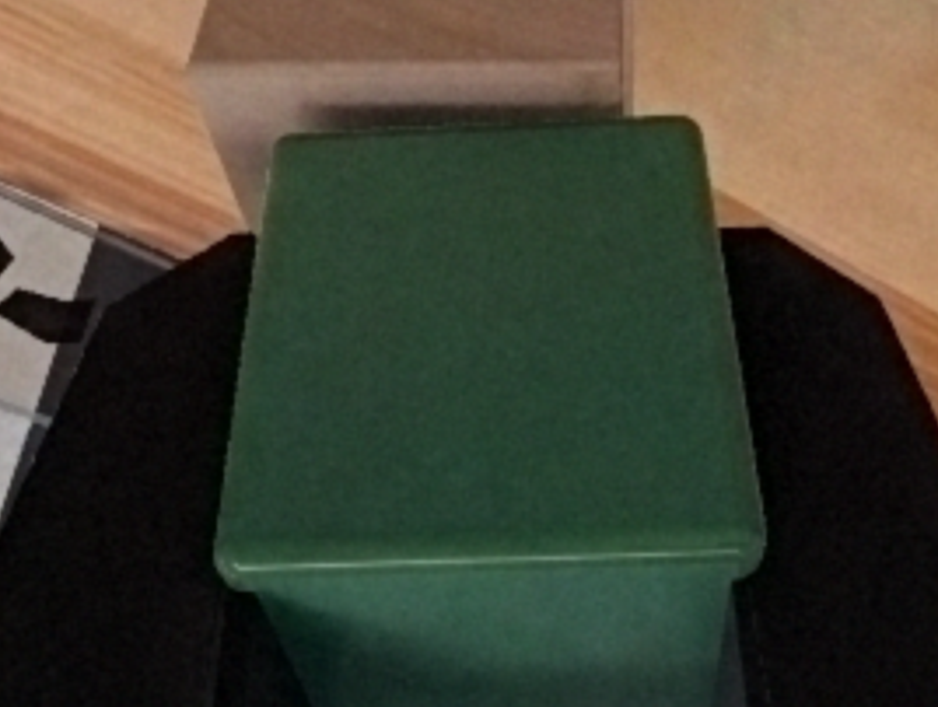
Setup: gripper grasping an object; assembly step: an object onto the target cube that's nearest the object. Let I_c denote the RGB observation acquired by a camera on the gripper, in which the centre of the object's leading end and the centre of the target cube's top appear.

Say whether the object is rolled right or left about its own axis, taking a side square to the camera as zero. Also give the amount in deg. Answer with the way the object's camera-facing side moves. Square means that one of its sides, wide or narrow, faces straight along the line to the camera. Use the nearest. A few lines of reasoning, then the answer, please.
Across its leading end, its midline runs from [303, 247] to [693, 230]
Square to the camera, that would run from [302, 242] to [692, 236]
So it's rolled about 3° left
=> 3 degrees left
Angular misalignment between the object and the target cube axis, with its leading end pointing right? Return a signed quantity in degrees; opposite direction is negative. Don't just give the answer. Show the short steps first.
Leading end at [497, 239]
20 mm back along its center line: [501, 514]
If it were straight, that would be at [472, 516]
The difference has a component of 28.2 px right
At about 15.94 px/mm, that's 28.2 / 15.94 = 1.8 mm
Its rear end leans asin(1.8 / 20) = 5° that way, so its leading end points left
=> -5
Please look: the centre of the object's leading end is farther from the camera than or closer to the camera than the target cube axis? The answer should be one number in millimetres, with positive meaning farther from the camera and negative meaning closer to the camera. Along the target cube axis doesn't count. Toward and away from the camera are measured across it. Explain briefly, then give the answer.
Leading end at [497, 239], target cube at [425, 197]
Gap along the axis ≈ 1.7 mm
Pushed straight on, it lands at [499, 219]
Its miss has a component of 13.3 px farther from the camera
Scale that way ≈ 7.49 px/mm
Offset = 13.3 / 7.49 = 1.8 mm
=> 1.8
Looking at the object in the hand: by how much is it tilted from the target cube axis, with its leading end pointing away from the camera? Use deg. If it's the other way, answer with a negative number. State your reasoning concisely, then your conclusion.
Leading end at [497, 239]
20 mm back along its center line: [501, 514]
If it were straight, that would be at [472, 516]
The difference has a component of 4.2 px closer to the camera
At about 6.31 px/mm, that's 4.2 / 6.31 = 0.7 mm
Its rear end leans asin(0.7 / 20) = 2° that way, so its leading end points farther from the camera
=> 2
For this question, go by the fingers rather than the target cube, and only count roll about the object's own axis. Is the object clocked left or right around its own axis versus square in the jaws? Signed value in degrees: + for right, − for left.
0
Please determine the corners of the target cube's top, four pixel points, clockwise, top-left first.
[179, 72], [624, 73], [634, 304], [270, 294]
